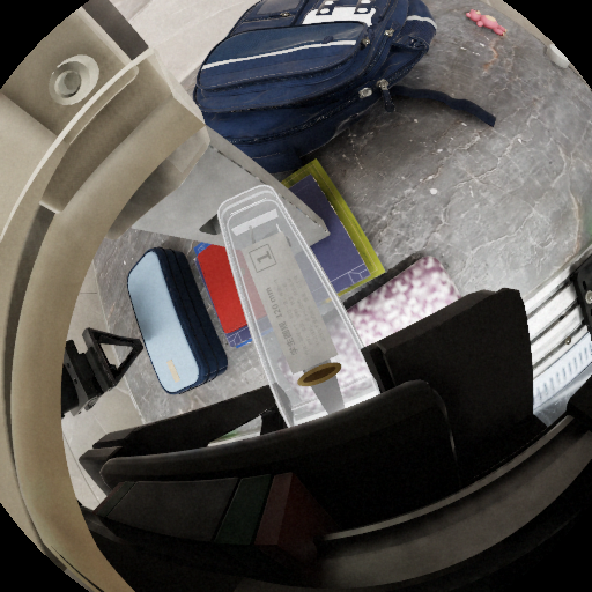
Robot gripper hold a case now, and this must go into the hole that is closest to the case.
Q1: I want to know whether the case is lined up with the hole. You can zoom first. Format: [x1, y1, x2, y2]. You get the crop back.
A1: [110, 100, 420, 410]
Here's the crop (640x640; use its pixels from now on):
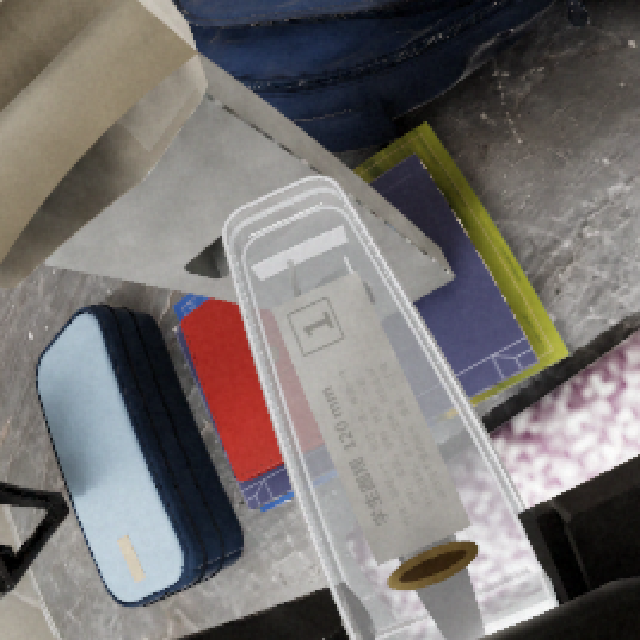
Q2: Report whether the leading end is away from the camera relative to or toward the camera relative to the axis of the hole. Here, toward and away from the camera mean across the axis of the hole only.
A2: Toward
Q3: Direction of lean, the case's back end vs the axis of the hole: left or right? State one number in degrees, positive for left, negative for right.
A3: +1
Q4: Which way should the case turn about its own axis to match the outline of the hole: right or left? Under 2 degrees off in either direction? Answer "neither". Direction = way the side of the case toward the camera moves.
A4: Left
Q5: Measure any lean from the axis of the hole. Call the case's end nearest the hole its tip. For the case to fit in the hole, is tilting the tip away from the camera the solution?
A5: No
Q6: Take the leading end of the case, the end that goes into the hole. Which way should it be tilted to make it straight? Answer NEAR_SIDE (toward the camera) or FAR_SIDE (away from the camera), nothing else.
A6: NEAR_SIDE
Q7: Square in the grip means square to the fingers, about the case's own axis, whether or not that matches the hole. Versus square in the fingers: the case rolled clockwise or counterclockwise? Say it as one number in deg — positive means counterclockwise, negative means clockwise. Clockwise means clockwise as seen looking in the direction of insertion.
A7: -10
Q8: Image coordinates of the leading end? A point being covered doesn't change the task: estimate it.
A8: (279, 204)
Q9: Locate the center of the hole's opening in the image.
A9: (243, 242)
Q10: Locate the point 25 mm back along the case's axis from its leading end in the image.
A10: (313, 285)
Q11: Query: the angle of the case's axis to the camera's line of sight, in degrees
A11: 54
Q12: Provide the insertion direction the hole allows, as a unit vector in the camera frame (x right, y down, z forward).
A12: [-0.41, -0.90, 0.14]
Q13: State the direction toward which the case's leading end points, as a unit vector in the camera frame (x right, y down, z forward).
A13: [-0.40, -0.90, 0.18]
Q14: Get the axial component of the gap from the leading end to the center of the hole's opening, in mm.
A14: 1.3
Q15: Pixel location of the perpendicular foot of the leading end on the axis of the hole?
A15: (244, 246)
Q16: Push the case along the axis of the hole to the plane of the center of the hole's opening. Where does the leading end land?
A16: (277, 200)
